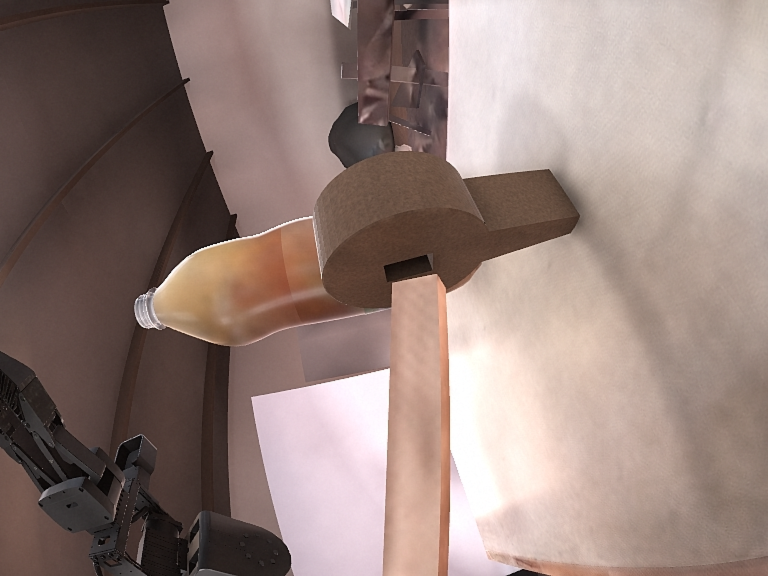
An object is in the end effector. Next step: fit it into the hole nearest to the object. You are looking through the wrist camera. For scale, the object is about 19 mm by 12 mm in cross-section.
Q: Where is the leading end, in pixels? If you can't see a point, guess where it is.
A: (419, 285)
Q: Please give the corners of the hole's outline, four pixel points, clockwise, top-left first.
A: (383, 265), (433, 252), (432, 270), (387, 282)
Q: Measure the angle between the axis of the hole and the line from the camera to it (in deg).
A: 61
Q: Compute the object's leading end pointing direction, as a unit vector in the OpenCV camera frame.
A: [0.03, -0.87, 0.48]
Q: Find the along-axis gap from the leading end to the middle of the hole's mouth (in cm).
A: 1.52
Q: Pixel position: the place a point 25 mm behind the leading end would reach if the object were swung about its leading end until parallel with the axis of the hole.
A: (437, 341)
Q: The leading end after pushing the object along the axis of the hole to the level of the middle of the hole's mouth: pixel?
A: (409, 255)
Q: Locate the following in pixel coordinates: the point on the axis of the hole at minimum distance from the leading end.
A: (418, 296)
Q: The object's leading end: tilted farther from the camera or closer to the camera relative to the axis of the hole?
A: Farther
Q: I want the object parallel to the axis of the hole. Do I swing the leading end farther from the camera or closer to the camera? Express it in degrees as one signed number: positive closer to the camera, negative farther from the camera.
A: 4
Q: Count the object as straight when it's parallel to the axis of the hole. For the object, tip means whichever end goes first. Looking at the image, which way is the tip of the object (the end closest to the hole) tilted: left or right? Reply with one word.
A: right
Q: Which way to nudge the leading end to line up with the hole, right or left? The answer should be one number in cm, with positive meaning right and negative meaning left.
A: -0.18
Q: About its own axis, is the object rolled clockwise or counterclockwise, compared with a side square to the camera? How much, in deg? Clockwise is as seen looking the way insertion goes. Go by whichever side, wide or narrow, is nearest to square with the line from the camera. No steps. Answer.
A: 20° counterclockwise
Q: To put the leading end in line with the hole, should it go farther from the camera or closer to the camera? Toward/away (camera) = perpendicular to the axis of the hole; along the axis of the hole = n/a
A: Farther
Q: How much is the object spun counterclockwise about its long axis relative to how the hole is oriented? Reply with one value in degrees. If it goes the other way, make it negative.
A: 19
